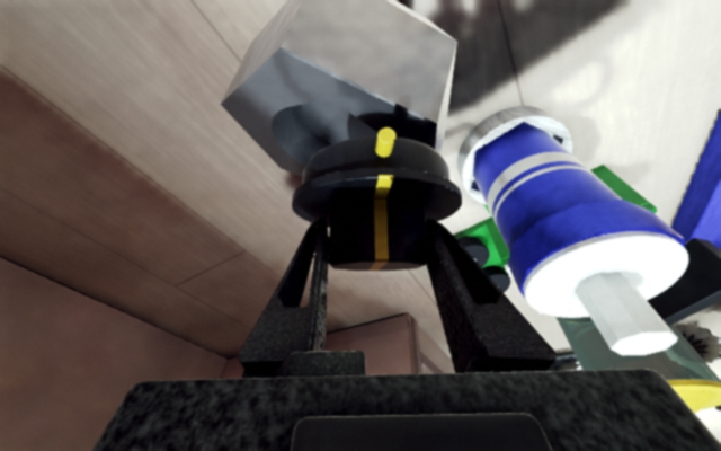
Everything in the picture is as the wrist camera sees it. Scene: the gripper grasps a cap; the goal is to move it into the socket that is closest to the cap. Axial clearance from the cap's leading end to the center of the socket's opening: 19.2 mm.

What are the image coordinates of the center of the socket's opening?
(335, 153)
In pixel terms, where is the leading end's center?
(374, 174)
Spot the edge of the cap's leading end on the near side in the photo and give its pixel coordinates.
(395, 135)
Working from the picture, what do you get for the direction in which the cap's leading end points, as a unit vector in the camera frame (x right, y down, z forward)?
[0.00, -0.97, 0.25]
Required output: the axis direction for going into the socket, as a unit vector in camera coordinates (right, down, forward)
[0.27, -0.93, 0.26]
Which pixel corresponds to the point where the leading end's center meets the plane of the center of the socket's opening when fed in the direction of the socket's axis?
(384, 141)
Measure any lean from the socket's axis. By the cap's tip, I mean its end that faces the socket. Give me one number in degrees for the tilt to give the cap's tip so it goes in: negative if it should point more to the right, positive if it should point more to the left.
-16°
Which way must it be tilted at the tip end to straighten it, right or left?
right
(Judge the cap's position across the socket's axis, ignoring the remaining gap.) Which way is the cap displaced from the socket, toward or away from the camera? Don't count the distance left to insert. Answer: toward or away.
toward
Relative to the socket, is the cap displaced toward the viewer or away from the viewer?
Toward the viewer
